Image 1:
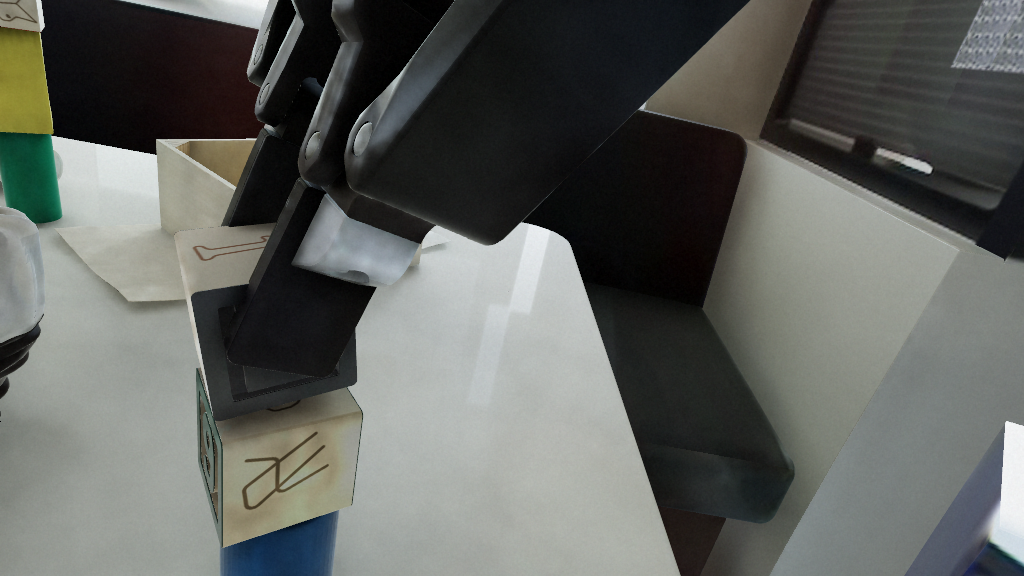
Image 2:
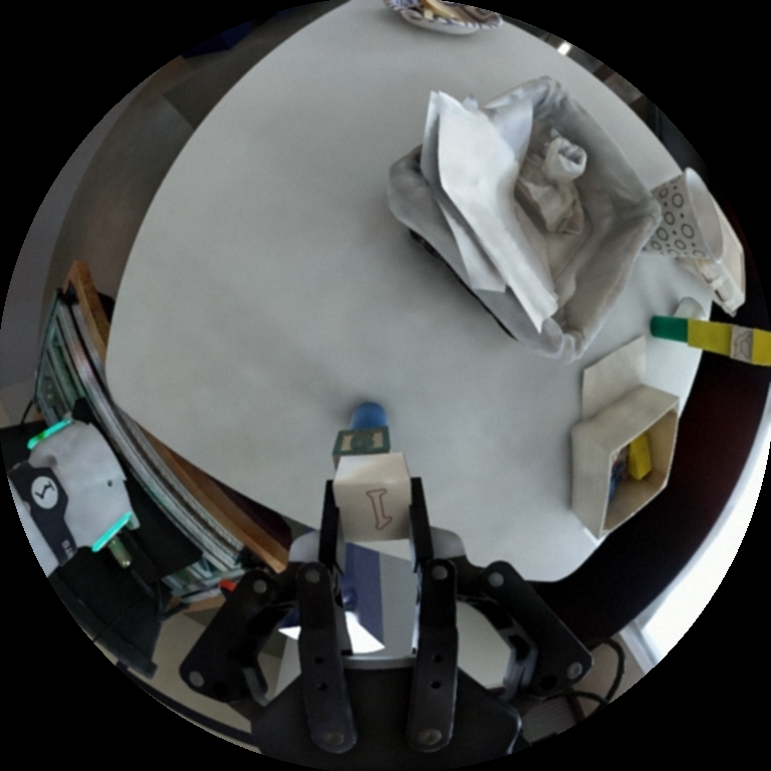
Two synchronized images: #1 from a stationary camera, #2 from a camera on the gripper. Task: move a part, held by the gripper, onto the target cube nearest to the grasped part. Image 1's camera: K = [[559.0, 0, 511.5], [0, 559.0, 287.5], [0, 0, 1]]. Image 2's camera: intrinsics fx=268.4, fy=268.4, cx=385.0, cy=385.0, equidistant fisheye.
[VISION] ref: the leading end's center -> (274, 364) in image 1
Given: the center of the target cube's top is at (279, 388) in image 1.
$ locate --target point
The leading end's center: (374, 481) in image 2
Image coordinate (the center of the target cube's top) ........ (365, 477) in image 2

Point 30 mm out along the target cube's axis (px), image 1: (282, 274)
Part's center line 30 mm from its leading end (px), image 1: (261, 251)
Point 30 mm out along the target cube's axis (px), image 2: (362, 516)
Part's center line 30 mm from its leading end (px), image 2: (373, 515)
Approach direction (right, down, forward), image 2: [-0.03, -0.24, 0.97]
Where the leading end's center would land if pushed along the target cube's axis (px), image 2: (374, 477)
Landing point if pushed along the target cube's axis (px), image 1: (274, 377)
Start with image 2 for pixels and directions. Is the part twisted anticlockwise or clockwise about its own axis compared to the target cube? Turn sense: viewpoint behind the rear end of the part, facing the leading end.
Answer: Clockwise
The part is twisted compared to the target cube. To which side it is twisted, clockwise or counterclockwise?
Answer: Clockwise
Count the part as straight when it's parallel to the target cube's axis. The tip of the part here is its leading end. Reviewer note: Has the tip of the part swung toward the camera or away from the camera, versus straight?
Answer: The tip has swung 6° away from the camera.
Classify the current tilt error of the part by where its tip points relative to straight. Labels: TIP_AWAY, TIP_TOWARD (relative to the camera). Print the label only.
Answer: TIP_AWAY
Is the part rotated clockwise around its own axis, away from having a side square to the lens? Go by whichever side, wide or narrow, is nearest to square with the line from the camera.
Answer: No
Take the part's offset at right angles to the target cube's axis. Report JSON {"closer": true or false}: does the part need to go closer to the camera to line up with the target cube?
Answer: {"closer": false}
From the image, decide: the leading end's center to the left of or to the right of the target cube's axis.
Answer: Right
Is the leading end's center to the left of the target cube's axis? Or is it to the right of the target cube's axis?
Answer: Right
